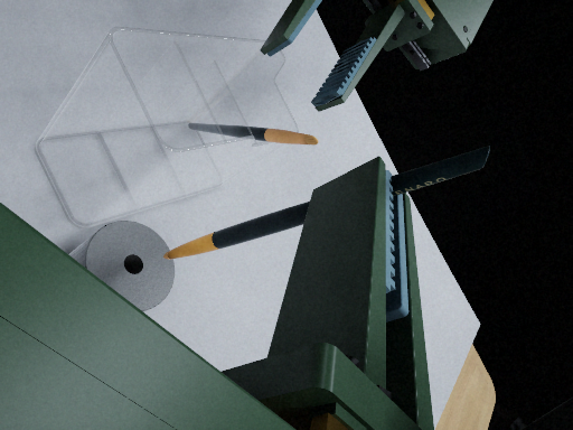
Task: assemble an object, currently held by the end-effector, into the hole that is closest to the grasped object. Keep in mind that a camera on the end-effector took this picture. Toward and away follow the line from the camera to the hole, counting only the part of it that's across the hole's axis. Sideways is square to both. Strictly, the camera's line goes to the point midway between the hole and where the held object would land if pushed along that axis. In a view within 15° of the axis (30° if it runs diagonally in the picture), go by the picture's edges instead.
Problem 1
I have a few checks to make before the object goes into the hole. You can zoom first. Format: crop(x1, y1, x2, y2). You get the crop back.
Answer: crop(80, 220, 200, 340)
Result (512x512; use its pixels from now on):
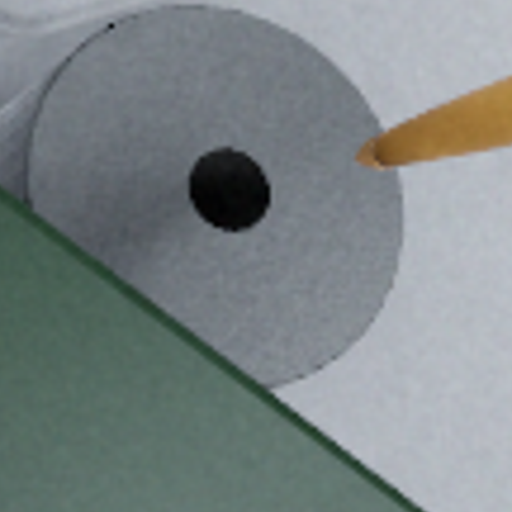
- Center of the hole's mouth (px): (229, 190)
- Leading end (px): (354, 159)
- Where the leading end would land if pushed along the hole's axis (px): (276, 206)
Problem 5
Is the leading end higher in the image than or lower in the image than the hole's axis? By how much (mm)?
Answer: Lower, 4.5 mm
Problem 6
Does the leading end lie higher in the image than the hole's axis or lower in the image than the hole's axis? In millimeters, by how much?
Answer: Lower, 4.5 mm
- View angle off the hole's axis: 32.3 degrees
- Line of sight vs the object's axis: 33.3 degrees
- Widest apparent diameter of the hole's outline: 87 px
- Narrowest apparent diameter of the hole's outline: 77 px
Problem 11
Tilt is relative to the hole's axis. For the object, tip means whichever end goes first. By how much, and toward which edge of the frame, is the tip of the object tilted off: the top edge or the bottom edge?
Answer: 7.8° toward the top edge
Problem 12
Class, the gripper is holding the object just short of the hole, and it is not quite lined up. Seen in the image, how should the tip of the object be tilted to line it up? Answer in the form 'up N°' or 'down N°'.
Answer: down 7.8°
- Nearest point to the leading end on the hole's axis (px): (306, 141)
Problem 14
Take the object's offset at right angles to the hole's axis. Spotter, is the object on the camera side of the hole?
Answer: No
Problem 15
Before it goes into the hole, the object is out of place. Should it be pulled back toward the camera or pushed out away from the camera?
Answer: Pulled back
